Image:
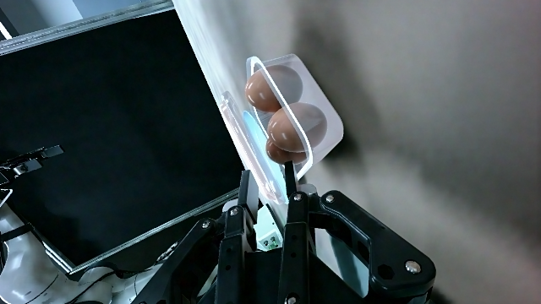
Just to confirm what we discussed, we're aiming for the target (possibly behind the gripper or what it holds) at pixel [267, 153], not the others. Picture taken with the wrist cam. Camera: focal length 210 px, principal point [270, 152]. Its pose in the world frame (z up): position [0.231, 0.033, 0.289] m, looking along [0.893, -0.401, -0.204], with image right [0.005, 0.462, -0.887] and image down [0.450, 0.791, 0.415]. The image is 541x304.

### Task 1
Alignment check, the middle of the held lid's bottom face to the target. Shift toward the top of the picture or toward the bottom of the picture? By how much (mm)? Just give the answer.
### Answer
down, 8 mm
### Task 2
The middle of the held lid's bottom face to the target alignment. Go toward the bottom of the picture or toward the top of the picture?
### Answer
down
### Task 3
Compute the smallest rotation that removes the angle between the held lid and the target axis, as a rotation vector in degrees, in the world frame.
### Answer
[1, -4, 0]
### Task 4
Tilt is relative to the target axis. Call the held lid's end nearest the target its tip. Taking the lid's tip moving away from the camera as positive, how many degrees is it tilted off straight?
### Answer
-3°
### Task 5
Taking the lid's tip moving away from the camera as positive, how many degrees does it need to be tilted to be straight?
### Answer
3°
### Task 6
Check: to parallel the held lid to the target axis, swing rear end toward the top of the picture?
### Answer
yes
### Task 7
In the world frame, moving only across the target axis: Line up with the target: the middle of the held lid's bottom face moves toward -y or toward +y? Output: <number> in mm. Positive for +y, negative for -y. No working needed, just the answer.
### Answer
7
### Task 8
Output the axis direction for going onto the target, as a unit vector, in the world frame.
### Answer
[0.00, 0.00, -1.00]
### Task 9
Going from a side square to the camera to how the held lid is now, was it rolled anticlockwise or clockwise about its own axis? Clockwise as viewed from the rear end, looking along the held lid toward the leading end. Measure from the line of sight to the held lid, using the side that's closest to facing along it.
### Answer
anticlockwise
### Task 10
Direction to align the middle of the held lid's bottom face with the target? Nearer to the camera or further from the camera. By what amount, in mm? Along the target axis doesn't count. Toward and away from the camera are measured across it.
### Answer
Hard to tell from this view: probably between 7 mm nearer and 14 mm further. I'd look again from closer, or from another side.
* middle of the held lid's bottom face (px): [254, 150]
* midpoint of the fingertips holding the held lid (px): [270, 176]
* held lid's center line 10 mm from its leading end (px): [245, 155]
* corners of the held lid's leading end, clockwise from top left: [224, 80], [290, 205], [273, 194], [233, 118]
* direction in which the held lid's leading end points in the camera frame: [0.88, -0.46, 0.15]
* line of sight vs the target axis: 79 degrees
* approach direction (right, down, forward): [0.89, -0.41, 0.20]
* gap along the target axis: 10 mm
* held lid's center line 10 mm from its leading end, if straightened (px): [245, 155]
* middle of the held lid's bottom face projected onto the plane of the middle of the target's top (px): [263, 146]
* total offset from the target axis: 8 mm
